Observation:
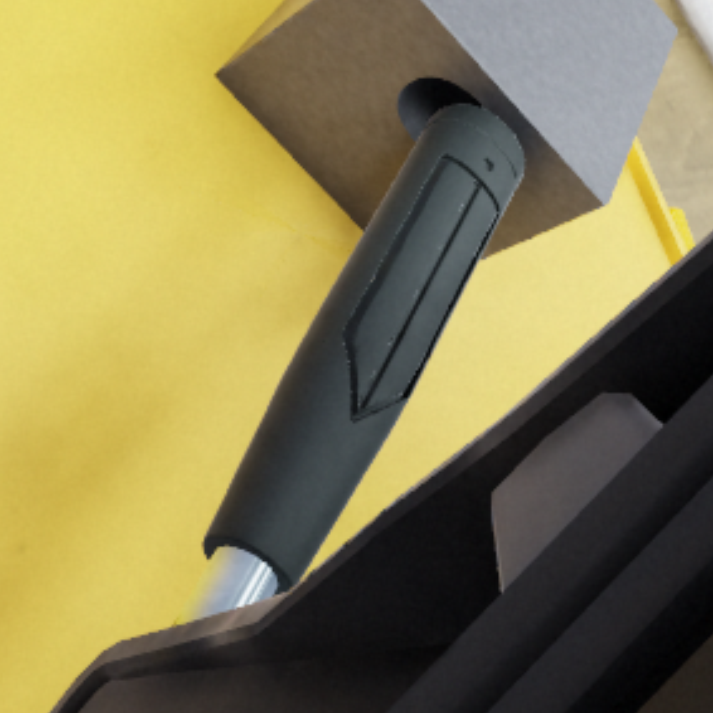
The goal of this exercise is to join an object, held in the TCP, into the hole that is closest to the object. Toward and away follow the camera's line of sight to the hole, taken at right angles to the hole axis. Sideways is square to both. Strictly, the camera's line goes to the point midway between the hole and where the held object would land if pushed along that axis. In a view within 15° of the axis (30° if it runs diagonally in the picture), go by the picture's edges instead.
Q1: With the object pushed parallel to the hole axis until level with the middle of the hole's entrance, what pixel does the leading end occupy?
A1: (482, 137)
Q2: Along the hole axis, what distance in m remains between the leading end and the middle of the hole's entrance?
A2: 0.0008 m
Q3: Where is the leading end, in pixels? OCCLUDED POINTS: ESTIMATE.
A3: (480, 139)
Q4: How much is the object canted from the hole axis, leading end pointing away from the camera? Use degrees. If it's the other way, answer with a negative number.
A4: 0
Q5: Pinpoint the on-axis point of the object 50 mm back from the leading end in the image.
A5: (359, 357)
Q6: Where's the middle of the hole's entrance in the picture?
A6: (450, 127)
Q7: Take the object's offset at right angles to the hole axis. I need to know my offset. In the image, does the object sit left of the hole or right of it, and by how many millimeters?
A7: Right of it, 5.5 mm
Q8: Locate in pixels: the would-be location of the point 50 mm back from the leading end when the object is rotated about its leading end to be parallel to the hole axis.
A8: (356, 356)
